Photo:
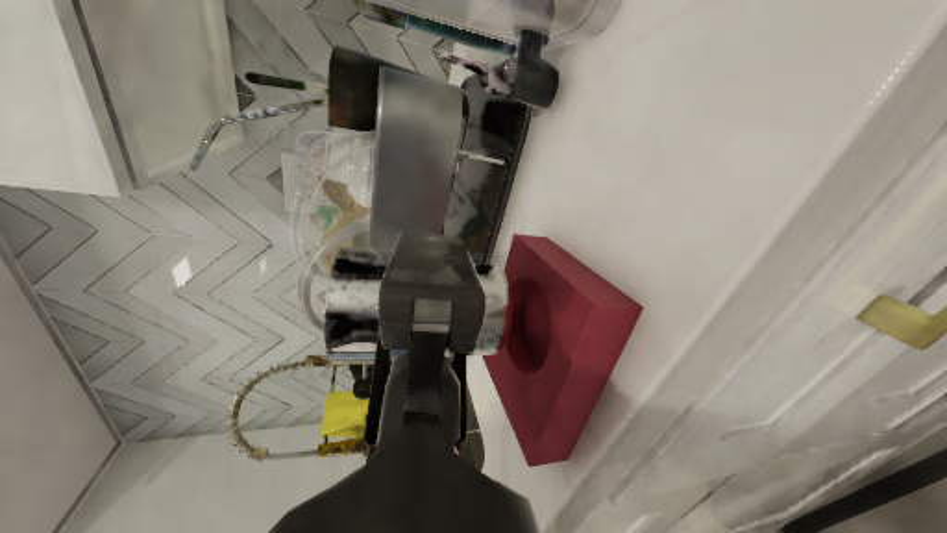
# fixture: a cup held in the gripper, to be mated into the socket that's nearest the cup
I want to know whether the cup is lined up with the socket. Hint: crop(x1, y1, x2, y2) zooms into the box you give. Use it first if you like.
crop(300, 190, 600, 490)
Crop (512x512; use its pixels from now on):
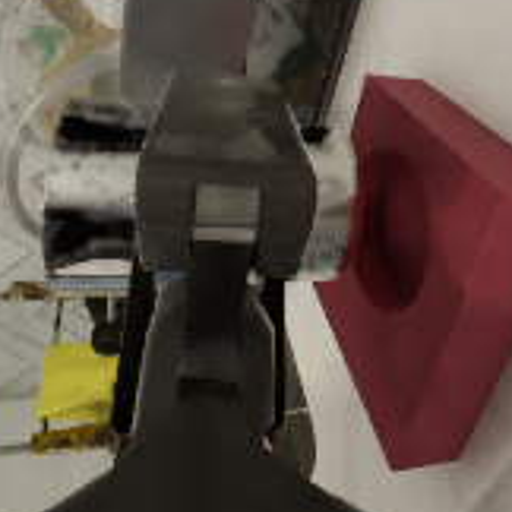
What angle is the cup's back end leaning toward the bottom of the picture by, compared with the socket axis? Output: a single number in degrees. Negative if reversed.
-1
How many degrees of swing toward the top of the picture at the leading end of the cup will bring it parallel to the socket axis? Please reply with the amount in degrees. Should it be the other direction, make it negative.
1
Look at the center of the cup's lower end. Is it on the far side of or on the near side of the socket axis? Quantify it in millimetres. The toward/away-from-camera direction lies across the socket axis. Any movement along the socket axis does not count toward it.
Can't tell exactly from this view: somewhere between 5 mm to the near side and 6 mm to the far side. I'd look again from closer, or from another side.
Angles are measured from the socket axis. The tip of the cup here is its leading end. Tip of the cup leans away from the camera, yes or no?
No
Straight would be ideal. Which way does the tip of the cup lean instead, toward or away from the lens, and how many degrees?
Toward the lens, 7°
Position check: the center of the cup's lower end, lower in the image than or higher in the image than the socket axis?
higher
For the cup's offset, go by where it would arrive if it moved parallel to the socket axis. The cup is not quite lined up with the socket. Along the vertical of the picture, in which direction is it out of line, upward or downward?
Upward
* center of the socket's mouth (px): [382, 227]
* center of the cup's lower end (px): [342, 203]
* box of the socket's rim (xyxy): [347, 145, 429, 314]
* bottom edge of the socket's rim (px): [384, 313]
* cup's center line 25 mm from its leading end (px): [278, 201]
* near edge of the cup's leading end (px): [365, 201]
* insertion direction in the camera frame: [0.94, 0.06, 0.33]
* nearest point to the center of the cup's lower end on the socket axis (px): [345, 227]
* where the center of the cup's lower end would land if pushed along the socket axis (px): [378, 204]
